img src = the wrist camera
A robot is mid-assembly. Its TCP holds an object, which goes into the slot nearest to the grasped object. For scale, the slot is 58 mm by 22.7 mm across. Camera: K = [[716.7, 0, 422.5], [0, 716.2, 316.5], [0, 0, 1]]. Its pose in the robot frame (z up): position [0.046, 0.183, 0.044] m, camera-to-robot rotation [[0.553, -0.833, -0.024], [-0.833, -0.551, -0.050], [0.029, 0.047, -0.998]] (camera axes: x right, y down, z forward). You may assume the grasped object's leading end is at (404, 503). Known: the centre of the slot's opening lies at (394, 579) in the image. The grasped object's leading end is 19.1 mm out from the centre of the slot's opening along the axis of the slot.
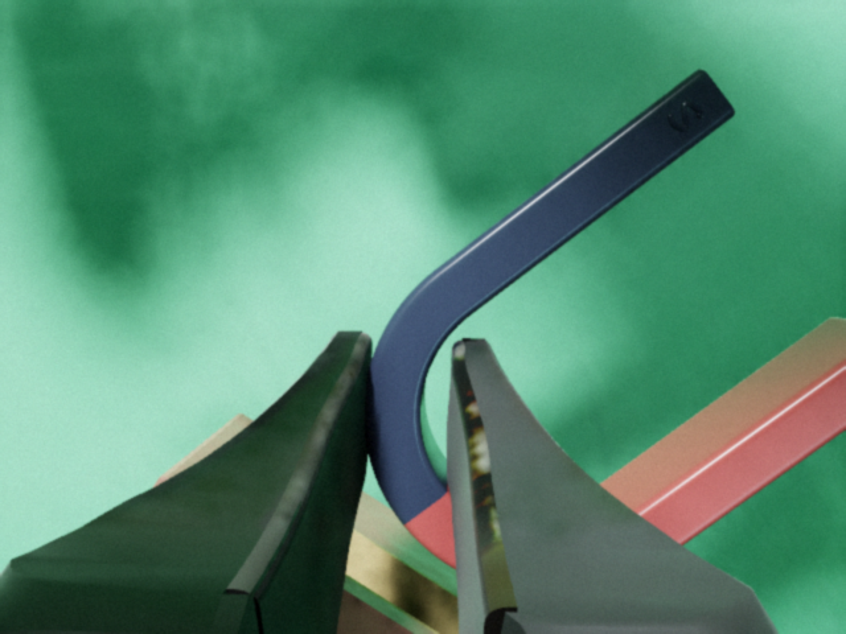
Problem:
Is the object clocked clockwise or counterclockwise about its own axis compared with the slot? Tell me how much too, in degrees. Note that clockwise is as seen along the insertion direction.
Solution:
2.0° clockwise
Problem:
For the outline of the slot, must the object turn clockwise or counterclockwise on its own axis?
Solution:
Counterclockwise
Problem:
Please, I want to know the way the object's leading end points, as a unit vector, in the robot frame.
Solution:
[-0.94, 0.33, -0.07]
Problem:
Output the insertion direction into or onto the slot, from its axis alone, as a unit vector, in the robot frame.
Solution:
[-1.00, 0.00, 0.00]
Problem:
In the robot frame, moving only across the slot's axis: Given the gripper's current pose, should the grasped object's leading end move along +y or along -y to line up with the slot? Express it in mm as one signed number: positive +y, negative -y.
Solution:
-10
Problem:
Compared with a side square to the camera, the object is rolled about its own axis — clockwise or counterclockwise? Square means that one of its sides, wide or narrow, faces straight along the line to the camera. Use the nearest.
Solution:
Counterclockwise
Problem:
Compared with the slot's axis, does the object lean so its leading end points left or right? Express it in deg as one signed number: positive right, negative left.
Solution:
-19.4
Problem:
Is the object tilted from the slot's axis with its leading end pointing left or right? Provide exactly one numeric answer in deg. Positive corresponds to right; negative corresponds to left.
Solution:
-19.4
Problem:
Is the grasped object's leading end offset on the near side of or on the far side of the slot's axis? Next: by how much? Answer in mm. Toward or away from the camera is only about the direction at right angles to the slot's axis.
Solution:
21 mm to the near side
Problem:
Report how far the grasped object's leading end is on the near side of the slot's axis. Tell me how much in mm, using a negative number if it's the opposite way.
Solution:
21
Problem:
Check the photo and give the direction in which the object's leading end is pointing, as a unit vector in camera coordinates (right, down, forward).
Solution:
[-0.79, 0.60, 0.07]
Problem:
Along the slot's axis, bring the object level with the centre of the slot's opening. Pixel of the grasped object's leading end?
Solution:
(343, 594)
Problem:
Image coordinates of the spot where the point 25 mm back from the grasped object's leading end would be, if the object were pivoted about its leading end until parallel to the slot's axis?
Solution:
(484, 384)
